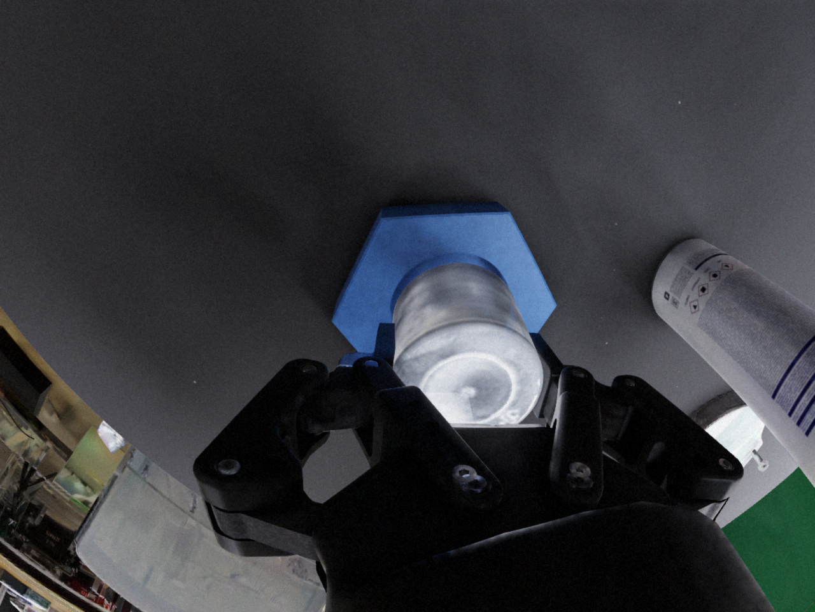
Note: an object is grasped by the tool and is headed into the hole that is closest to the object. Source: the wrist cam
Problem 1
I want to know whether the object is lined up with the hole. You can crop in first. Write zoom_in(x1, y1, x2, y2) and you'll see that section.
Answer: zoom_in(310, 180, 540, 410)
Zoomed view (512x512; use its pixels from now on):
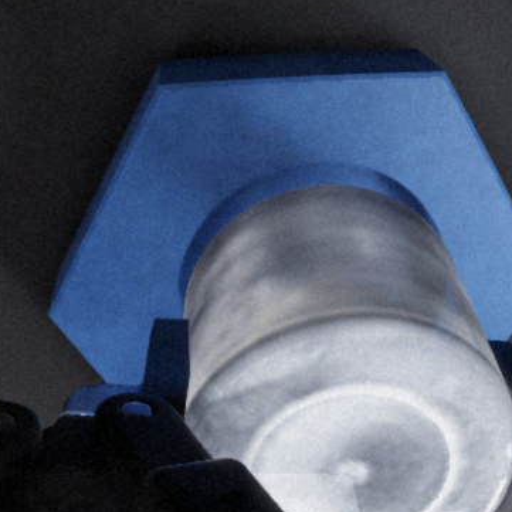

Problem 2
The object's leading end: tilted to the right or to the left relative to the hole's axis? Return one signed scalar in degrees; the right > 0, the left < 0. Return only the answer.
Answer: 4

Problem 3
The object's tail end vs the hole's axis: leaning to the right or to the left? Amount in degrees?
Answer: left, 4 deg

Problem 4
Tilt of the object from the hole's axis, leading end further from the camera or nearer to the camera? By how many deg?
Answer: 0 deg
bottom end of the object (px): (315, 321)
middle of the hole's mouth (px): (307, 298)
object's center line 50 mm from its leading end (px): (340, 481)
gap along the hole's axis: 1.0 cm
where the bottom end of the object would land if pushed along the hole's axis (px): (309, 298)
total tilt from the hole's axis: 4 deg
